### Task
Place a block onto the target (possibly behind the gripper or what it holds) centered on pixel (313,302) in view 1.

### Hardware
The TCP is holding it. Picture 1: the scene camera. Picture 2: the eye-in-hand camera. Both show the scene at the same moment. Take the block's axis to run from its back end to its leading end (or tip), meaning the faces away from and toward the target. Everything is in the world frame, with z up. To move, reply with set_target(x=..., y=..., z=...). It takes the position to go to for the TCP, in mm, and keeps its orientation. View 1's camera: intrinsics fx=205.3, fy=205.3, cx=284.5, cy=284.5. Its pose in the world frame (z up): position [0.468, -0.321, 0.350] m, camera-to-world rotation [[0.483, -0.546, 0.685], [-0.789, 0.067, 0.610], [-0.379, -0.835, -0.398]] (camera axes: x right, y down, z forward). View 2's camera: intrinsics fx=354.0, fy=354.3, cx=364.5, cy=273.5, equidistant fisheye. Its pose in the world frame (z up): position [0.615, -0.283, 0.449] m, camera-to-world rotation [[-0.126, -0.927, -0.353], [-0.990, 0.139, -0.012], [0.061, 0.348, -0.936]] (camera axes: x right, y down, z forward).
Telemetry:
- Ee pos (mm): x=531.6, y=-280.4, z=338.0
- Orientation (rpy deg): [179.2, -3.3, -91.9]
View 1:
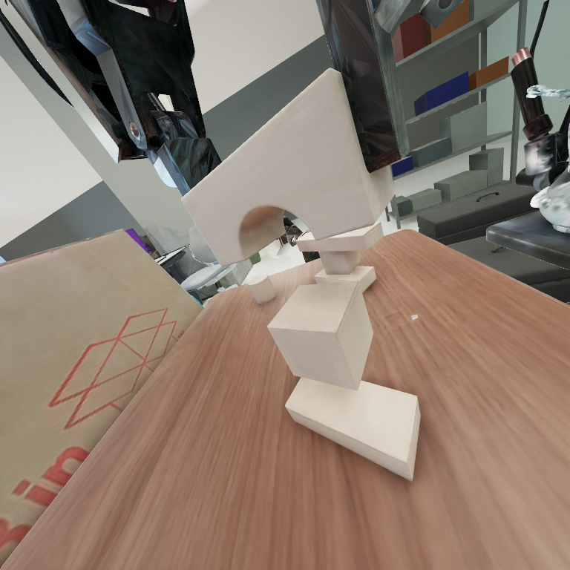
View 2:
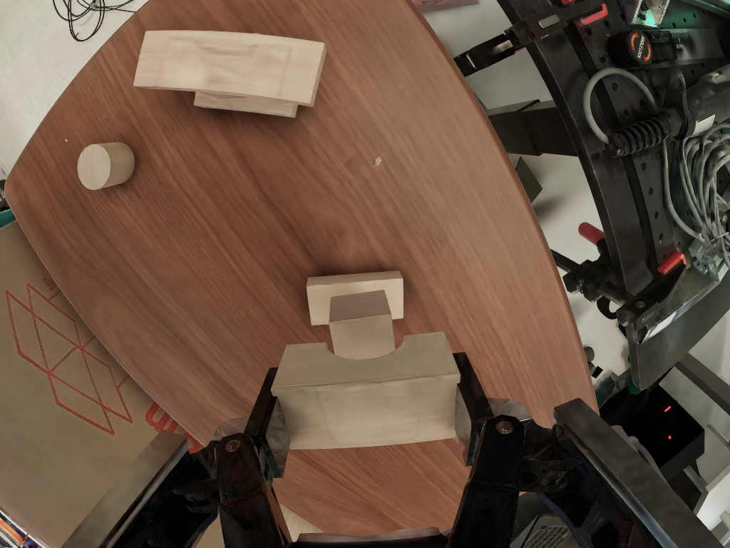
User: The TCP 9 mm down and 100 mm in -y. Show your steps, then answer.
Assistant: Now at x=531.6, y=-280.4, z=338.0
Move by x=0.0, y=-100.0, z=-9.0
x: 531.6 + 0.0 = 531.6
y: -280.4 - 100.0 = -380.4
z: 338.0 - 9.0 = 329.0
Answer: set_target(x=531.6, y=-380.4, z=329.0)

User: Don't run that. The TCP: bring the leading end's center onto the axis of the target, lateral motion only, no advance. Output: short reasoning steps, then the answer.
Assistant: Now at x=531.6, y=-280.4, z=338.0
Move by x=-5.1, y=0.6, z=0.0
x: 531.6 - 5.1 = 526.5
y: -280.4 + 0.6 = -279.8
z: 338.0 + 0.0 = 338.0
Answer: set_target(x=526.5, y=-279.8, z=338.0)
